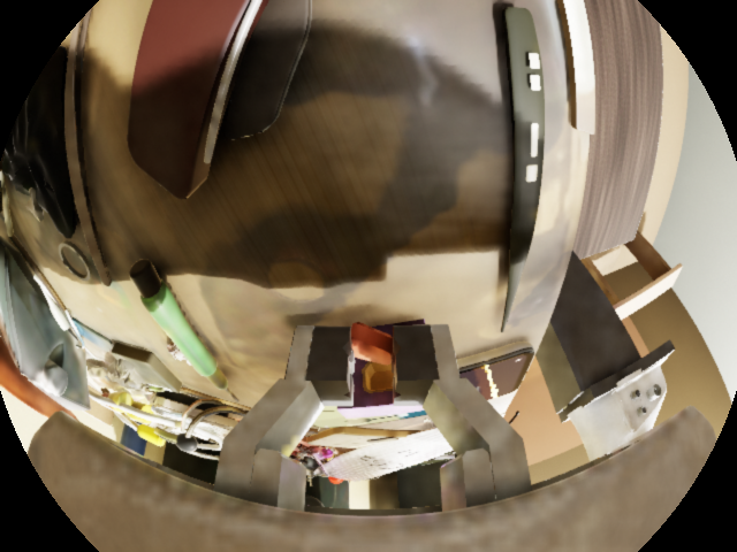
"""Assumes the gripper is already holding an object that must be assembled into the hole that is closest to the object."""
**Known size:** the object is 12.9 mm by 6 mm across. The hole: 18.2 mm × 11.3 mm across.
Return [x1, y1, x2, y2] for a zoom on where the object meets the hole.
[300, 300, 440, 440]
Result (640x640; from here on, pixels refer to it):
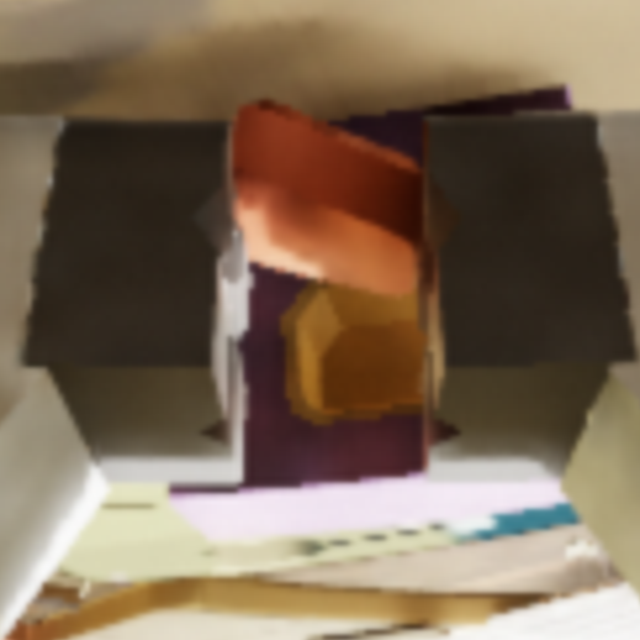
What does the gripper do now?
Swing the object's rear end 5 degrees left and 5 degrees away from the camera, pivoting on its leading end. Roll it 20 degrees counterclockwise, as seen from its rear end. Shift the object 0.3 cm right. Then guide it straight in.
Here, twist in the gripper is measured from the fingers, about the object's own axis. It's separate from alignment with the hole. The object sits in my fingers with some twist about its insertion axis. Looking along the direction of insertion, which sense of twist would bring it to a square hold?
Counterclockwise
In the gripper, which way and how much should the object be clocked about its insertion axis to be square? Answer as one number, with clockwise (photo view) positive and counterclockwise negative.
-18°
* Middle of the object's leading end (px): (336, 248)
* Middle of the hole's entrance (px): (413, 337)
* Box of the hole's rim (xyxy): [298, 264, 533, 412]
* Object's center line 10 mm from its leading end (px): (323, 180)
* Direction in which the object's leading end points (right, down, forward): [0.09, 0.66, 0.74]
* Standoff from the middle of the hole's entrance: 1.7 cm
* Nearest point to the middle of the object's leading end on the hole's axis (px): (380, 238)
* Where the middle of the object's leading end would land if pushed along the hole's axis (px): (375, 345)
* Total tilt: 7 degrees
